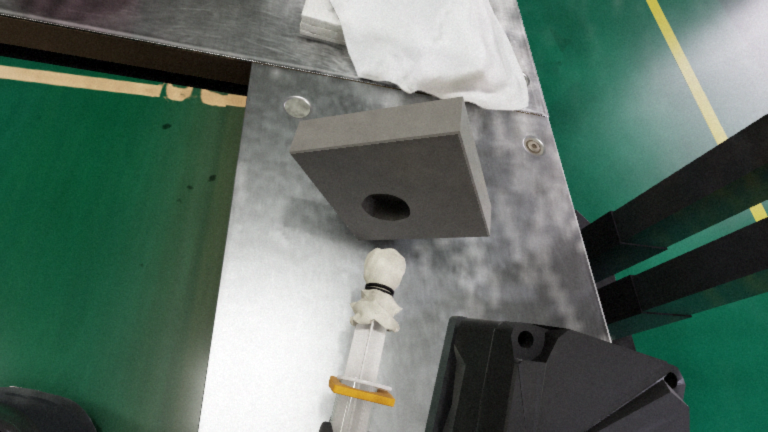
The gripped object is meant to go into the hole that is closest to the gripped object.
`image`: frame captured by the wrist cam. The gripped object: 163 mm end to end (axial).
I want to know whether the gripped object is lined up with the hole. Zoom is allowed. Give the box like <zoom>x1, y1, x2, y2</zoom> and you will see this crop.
<zoom>260, 100, 540, 380</zoom>
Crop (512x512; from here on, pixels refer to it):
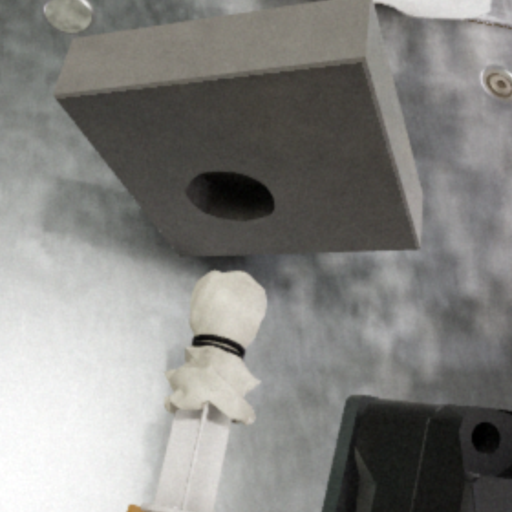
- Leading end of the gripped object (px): (236, 275)
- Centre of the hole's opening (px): (230, 197)
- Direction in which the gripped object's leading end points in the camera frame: [0.21, -0.89, 0.40]
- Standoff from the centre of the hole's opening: 23 mm
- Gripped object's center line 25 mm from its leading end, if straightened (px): (220, 366)
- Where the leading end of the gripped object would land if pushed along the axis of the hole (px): (249, 200)
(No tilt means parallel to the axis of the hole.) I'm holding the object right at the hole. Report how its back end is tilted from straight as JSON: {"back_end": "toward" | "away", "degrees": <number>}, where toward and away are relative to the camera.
{"back_end": "away", "degrees": 7}
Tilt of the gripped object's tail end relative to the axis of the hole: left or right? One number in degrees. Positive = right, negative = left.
-2
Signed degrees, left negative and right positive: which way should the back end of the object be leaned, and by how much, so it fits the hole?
+2°
